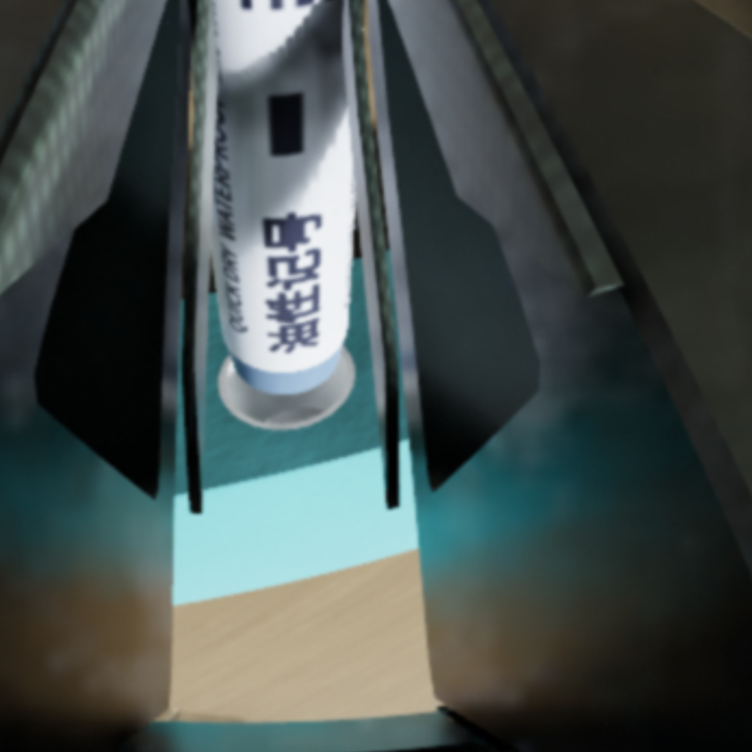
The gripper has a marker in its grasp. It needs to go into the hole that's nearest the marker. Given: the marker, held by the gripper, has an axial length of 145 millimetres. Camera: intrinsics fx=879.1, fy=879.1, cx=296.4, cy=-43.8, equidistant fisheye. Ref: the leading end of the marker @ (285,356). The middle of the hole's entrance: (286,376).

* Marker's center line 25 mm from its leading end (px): (281,249)
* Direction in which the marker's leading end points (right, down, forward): [0.01, 0.85, 0.52]
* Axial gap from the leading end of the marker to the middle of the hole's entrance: 10 mm
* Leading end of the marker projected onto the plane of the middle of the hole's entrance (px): (293,392)
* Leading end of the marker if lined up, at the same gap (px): (278,340)
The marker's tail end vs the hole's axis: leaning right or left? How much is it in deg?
5° right
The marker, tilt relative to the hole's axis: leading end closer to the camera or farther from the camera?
Farther
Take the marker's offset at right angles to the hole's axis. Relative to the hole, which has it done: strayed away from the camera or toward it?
toward
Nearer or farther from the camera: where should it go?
farther
